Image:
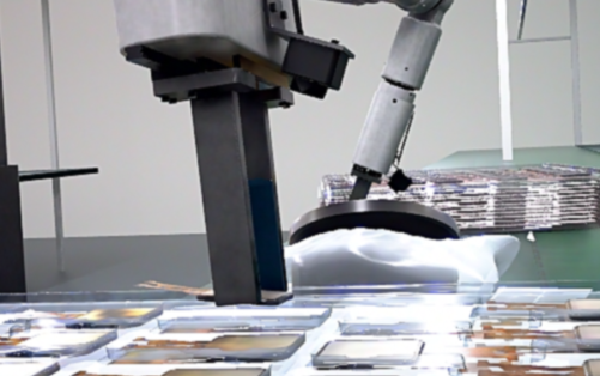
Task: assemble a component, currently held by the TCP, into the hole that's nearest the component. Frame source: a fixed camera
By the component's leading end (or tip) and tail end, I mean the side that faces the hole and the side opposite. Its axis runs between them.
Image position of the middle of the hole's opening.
(244, 311)
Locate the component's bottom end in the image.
(245, 299)
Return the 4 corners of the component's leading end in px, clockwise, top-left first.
(192, 300), (218, 292), (296, 297), (276, 307)
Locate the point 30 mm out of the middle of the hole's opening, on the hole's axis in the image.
(241, 245)
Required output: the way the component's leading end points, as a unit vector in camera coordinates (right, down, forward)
[-0.04, 1.00, 0.00]
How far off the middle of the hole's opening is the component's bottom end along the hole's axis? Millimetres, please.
5.0 mm
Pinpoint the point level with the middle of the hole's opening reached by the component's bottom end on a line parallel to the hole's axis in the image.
(246, 310)
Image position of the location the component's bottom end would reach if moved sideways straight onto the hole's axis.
(244, 300)
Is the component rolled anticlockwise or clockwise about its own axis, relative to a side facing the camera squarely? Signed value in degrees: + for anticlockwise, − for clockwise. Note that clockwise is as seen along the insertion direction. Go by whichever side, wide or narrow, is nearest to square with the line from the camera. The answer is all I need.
-17
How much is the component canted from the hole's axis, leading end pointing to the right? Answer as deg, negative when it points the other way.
-6
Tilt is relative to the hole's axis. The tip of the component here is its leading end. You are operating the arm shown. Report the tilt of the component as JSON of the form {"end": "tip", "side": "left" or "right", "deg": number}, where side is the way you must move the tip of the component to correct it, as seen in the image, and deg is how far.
{"end": "tip", "side": "right", "deg": 6}
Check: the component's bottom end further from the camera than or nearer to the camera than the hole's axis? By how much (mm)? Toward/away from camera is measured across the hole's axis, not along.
Unclear from this view: somewhere between 3.0 mm nearer and 10.0 mm further. I'd look again from closer, or from another side.
